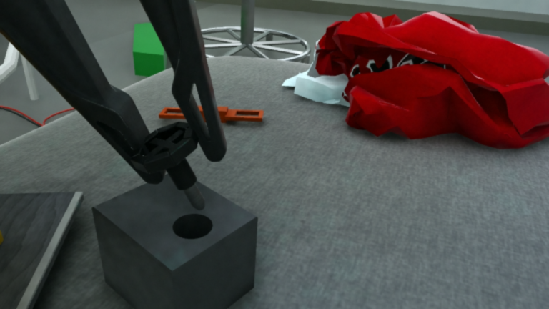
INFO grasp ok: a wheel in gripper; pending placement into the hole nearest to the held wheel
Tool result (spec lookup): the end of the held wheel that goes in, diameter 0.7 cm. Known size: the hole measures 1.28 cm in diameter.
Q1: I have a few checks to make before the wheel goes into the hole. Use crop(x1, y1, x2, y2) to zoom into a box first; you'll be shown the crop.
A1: crop(130, 120, 260, 250)
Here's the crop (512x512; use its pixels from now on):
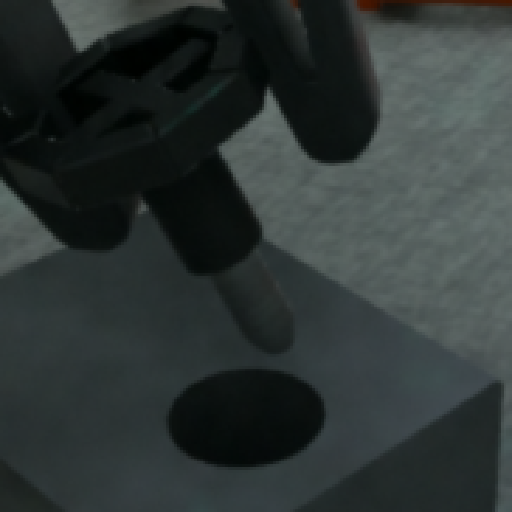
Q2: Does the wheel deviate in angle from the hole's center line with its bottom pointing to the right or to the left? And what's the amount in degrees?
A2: 23° right
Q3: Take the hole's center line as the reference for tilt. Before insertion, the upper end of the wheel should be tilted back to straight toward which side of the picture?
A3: Right
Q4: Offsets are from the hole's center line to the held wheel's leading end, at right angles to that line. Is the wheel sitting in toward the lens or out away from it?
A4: out
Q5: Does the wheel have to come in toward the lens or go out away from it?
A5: in
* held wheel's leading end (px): [281, 346]
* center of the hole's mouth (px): [246, 416]
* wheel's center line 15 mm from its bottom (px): [202, 210]
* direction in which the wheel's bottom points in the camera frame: [0.33, 0.79, 0.52]
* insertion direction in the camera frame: [-0.06, 0.87, 0.49]
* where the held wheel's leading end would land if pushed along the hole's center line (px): [282, 377]
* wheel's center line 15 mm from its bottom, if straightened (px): [277, 194]
